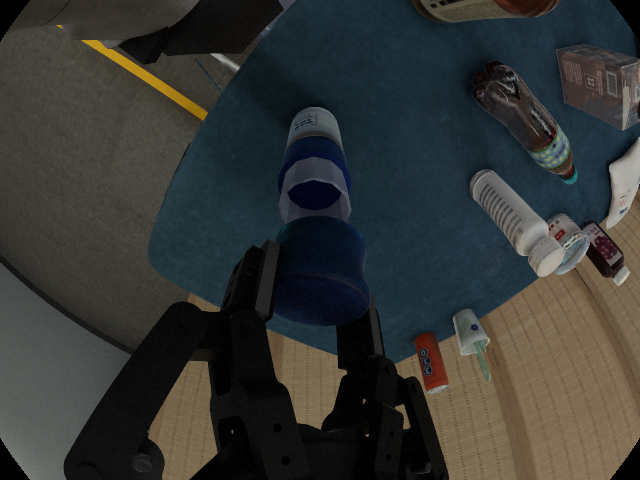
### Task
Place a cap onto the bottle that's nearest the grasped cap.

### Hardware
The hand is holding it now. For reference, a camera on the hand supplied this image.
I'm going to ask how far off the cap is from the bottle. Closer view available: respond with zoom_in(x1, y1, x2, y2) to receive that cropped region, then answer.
zoom_in(180, 100, 400, 320)
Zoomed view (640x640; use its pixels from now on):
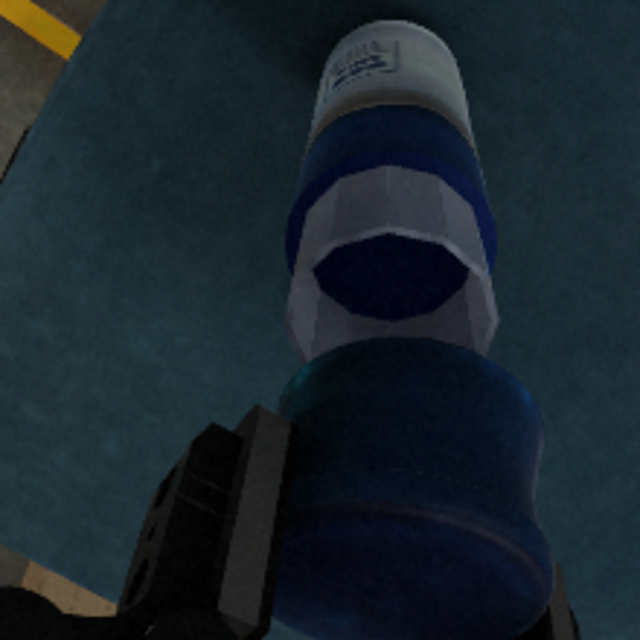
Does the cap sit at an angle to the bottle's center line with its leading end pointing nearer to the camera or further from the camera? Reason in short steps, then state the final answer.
If it were straight, the cap would be seen about 42° from end-on
It's seen about 50° from end-on
Its rear end leans 50 - 42 = 8° further from the camera, so its leading end points nearer to the camera
Final answer: nearer
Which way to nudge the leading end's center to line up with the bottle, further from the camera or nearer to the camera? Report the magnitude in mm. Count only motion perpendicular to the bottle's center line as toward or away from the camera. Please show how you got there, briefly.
Leading end at (409, 434), bottle at (391, 322)
Gap along the axis ≈ 17.9 mm
Pushed straight on, it lands at (407, 372)
Its miss has a component of 49.8 px further from the camera
Scale that way ≈ 4.34 px/mm
Offset = 49.8 / 4.34 = 11.5 mm
Final answer: nearer, 11.5 mm
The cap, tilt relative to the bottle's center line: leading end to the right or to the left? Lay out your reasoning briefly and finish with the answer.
Leading end at (409, 434)
30 mm back along its center line: (393, 584)
If it were straight, that would be at (413, 570)
The difference has a component of 21.2 px to the left
At about 6.74 px/mm, that's 21.2 / 6.74 = 3.1 mm
Its rear end leans asin(3.1 / 30) = 6° that way, so its leading end points to the right
Final answer: right
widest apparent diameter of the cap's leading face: 267 px
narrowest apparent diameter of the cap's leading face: 175 px
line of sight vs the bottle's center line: 33°
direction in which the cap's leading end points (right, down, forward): [0.08, -0.73, 0.67]
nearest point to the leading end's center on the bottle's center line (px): (391, 382)
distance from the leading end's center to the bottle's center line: 11.8 mm
